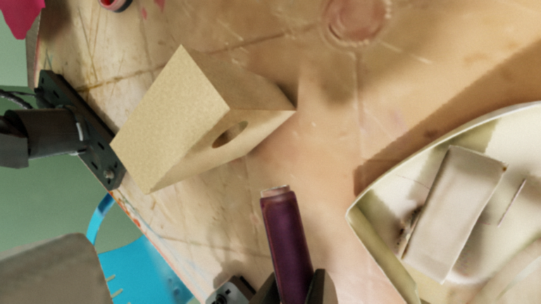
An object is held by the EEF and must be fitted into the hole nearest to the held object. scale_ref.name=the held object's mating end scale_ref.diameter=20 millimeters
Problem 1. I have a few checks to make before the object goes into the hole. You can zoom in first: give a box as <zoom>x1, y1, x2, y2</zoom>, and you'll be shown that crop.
<zoom>130, 24, 410, 304</zoom>
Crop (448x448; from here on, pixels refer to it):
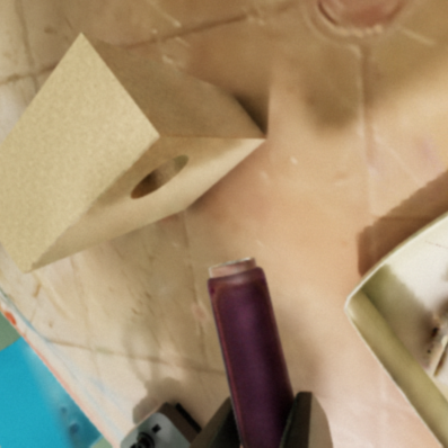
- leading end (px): (231, 262)
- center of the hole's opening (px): (160, 177)
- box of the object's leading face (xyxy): [208, 256, 255, 268]
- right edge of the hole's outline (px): (189, 156)
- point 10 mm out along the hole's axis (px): (177, 200)
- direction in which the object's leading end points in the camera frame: [-0.22, -0.97, 0.10]
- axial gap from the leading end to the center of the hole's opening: 3.80 cm
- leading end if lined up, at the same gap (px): (227, 265)
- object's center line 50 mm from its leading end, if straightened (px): (325, 385)
